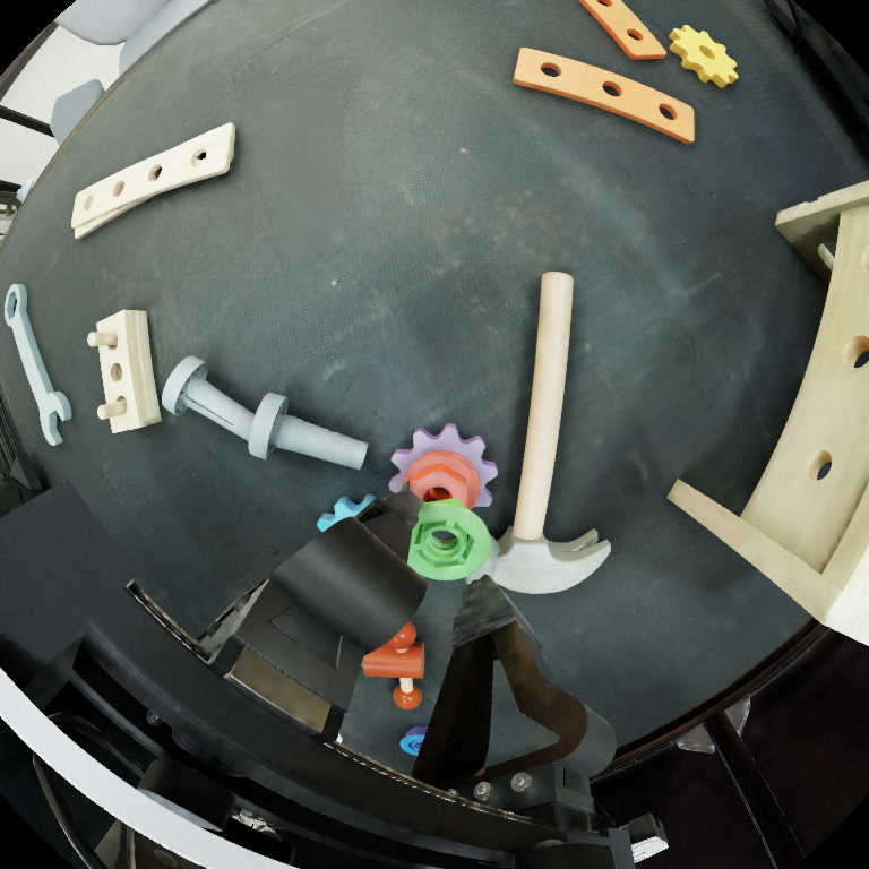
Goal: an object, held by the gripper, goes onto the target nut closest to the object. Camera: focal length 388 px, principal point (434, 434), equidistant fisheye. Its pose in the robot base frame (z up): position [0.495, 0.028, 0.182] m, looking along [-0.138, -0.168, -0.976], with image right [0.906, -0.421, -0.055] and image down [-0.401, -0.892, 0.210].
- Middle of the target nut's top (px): (437, 500)
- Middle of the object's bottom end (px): (445, 526)
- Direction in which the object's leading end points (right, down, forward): [0.11, -0.33, 0.94]
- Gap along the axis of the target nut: 17 mm
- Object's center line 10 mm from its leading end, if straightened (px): (444, 538)
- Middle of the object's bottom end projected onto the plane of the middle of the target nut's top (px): (446, 509)
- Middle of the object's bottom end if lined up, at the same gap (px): (435, 517)

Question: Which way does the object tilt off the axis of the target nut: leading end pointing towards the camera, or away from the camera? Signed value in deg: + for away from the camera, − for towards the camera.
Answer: -7

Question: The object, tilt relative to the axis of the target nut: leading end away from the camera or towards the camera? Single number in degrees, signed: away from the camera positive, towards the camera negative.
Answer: -7

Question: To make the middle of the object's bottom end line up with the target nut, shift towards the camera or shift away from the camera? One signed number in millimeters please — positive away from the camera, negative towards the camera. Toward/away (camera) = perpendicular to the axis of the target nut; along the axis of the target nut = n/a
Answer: -4

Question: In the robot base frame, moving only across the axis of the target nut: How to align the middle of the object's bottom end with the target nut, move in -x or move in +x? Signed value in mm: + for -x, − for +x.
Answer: 2

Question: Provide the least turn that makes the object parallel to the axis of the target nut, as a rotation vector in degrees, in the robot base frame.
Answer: [-5, 6, 0]

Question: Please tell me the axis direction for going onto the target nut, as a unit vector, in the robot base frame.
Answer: [0.00, 0.00, -1.00]
